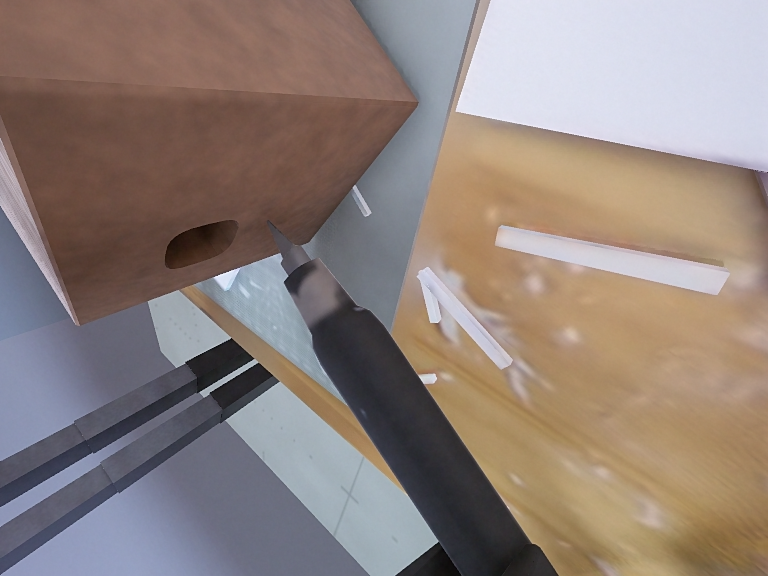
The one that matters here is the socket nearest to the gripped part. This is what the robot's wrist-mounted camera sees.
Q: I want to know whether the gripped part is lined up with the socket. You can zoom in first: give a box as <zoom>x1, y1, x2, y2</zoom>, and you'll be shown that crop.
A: <zoom>120, 100, 430, 410</zoom>
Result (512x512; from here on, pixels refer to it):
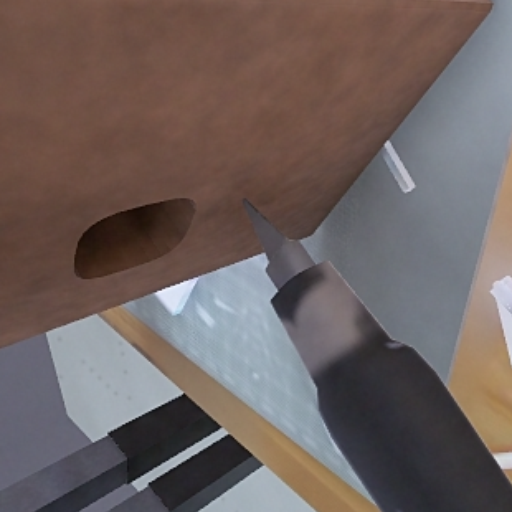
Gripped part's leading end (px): [243, 199]
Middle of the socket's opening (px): [136, 239]
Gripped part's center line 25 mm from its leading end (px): [330, 328]
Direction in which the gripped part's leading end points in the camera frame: [-0.56, -0.83, -0.01]
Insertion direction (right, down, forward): [-0.55, -0.83, 0.02]
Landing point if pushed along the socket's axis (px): [240, 194]

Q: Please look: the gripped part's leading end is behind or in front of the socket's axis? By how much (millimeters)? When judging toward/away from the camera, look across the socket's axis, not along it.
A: 2 mm behind

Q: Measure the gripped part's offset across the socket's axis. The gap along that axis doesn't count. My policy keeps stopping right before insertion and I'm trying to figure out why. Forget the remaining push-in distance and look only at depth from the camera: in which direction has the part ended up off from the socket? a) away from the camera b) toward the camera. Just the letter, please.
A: a

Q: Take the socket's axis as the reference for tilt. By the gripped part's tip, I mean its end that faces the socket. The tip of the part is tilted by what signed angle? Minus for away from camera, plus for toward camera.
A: +2°

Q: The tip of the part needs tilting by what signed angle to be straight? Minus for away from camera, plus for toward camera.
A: -2°

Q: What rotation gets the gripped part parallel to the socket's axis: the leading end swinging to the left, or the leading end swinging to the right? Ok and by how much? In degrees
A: 1° right
